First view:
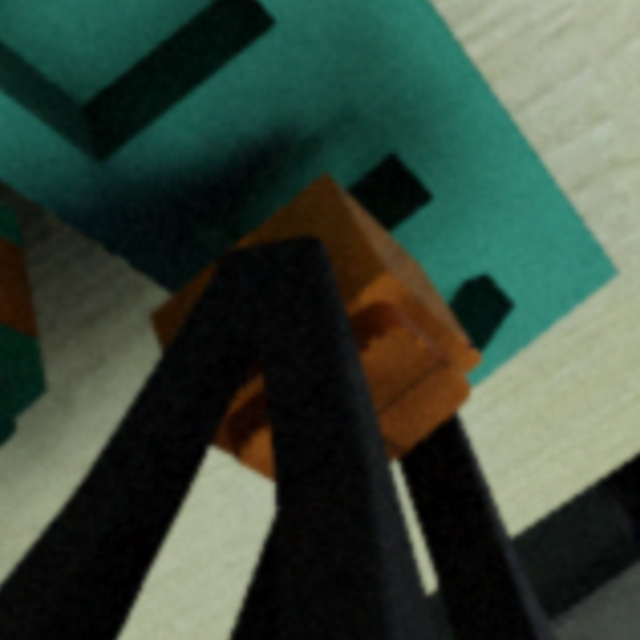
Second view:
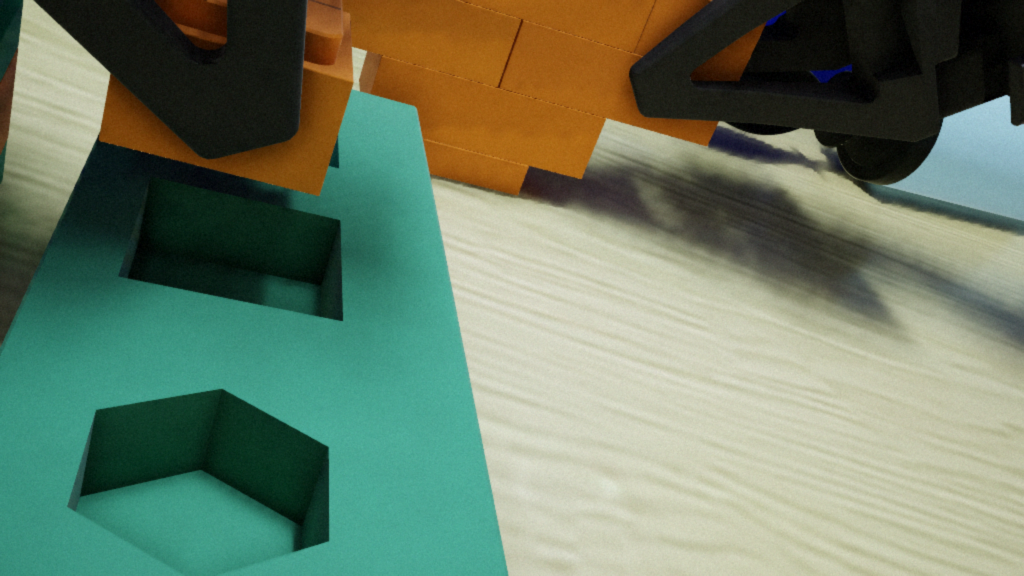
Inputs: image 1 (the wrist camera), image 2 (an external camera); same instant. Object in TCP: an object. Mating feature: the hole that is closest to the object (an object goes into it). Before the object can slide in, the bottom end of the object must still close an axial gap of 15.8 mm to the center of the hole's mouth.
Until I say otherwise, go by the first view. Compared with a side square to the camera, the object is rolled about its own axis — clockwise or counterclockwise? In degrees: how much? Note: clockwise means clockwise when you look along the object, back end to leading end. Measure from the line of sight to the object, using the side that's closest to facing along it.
Counterclockwise, 16°

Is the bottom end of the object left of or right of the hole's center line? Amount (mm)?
Left, 8.8 mm

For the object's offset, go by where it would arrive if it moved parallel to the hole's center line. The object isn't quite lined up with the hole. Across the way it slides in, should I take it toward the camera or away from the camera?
away

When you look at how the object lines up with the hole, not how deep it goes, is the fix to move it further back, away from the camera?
Yes

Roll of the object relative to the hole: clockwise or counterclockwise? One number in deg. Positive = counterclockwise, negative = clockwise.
0
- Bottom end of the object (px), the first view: (294, 288)
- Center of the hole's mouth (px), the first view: (318, 213)
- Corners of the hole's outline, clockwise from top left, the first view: (186, 230), (349, 102), (434, 197), (292, 309)
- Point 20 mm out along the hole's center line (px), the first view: (368, 303)
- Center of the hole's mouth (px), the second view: (241, 245)
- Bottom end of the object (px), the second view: (221, 126)
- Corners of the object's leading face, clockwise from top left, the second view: (134, 62), (321, 114), (319, 196), (98, 141)
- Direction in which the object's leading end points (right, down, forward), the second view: [-0.35, 0.81, 0.46]
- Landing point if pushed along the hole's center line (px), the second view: (203, 210)
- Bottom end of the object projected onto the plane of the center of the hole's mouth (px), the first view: (260, 215)

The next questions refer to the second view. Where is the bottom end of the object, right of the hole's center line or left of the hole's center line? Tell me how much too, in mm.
Left, 7.2 mm

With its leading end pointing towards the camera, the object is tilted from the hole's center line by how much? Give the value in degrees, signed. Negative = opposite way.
0

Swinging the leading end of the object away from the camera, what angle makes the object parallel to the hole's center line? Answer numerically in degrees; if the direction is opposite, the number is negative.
0
